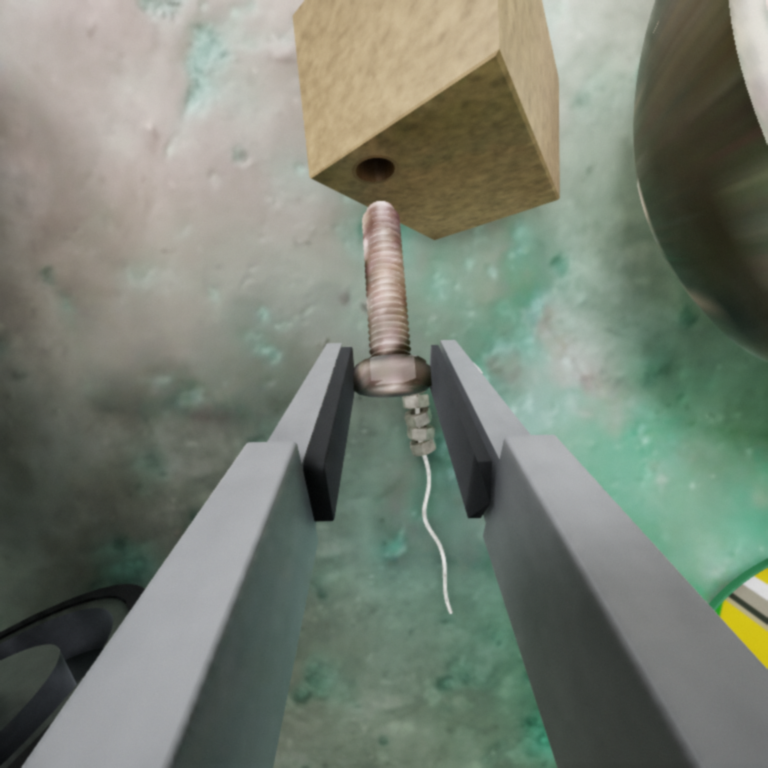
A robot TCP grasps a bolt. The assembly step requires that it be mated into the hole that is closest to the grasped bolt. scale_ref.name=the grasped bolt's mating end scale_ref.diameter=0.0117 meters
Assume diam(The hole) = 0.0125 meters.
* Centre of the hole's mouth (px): (375, 170)
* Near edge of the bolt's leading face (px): (379, 199)
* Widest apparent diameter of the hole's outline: 39 px
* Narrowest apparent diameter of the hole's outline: 24 px
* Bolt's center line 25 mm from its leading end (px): (385, 284)
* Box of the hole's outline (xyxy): [355, 157, 394, 181]
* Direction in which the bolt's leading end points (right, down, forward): [-0.06, -0.97, 0.22]
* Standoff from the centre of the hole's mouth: 14.3 mm
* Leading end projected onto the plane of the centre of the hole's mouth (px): (376, 163)
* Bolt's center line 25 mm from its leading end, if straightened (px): (386, 294)

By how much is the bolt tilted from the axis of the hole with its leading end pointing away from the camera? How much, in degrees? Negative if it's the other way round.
+20

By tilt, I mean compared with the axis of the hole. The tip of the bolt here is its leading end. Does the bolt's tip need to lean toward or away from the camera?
It needs to lean toward the camera.

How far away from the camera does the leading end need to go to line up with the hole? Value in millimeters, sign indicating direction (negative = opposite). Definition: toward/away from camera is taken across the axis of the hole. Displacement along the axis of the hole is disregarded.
+3.5

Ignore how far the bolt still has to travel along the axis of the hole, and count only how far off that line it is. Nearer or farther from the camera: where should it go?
farther
